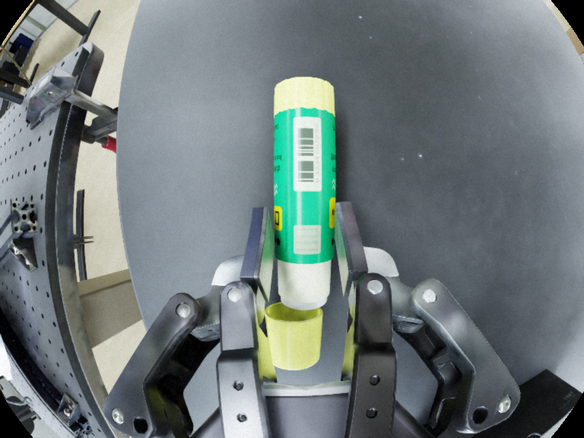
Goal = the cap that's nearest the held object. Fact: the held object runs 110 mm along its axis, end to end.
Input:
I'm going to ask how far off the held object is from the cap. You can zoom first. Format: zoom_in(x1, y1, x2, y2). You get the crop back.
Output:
zoom_in(160, 70, 460, 370)
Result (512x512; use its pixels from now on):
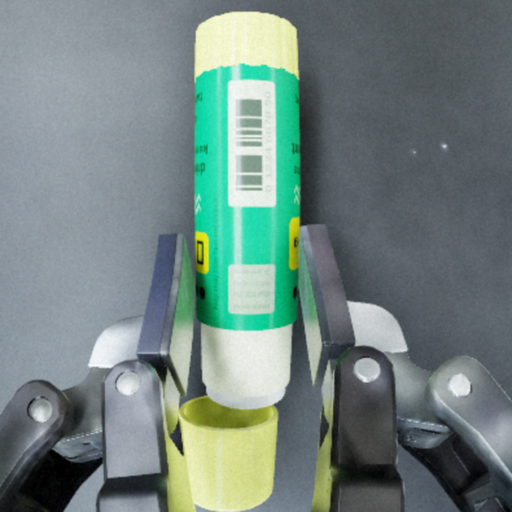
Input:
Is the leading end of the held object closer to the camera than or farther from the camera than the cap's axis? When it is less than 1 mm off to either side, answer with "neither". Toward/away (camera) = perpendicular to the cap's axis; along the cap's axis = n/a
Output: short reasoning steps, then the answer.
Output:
Leading end at [245, 391], cap at [228, 410]
Gap along the axis ≈ 5.6 mm
Pushed straight in, it lands at [245, 407]
Its miss has a component of 3.3 px farther from the camera
Scale that way ≈ 1.17 px/mm
Offset = 3.3 / 1.17 = 2.8 mm
Final answer: farther
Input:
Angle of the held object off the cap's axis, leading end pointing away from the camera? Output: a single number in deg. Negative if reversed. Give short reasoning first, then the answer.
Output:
If it were straight, the held object would be seen about 71° from end-on
It's seen about 63° from end-on
Its rear end leans 71 - 63 = 8° closer to the camera, so its leading end points farther from the camera
Final answer: 8
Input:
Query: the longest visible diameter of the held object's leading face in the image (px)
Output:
79
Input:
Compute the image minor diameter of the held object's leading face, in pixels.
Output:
35
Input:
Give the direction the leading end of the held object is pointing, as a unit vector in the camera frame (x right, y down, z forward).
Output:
[0.00, 0.99, 0.12]
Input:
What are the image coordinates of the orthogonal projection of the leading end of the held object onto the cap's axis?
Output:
[228, 394]
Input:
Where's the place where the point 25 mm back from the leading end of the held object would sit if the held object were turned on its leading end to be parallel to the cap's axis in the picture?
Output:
[247, 313]
